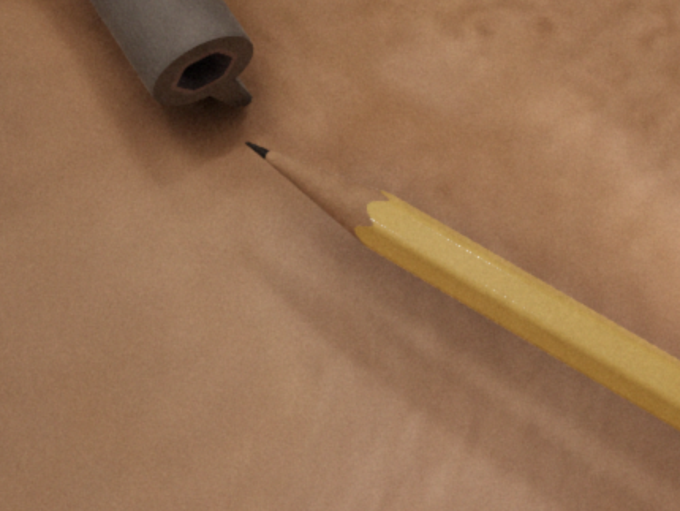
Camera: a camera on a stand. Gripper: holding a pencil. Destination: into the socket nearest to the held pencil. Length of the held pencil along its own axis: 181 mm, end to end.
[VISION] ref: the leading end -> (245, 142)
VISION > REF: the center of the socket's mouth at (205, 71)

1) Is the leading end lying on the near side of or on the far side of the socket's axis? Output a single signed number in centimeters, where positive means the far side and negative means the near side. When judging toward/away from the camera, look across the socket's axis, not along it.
-0.44

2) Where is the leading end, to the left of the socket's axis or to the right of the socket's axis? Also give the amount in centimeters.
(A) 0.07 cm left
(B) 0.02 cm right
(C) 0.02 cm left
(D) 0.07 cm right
A

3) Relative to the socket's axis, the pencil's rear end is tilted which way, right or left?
right

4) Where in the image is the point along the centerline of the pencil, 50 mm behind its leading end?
(581, 337)

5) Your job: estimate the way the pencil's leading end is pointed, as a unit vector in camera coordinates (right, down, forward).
[-0.87, -0.48, 0.11]

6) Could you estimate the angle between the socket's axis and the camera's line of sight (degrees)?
63 degrees

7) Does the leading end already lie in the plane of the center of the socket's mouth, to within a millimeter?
no

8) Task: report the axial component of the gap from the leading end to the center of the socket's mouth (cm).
1.39 cm

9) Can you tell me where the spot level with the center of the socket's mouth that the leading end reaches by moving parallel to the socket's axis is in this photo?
(192, 61)
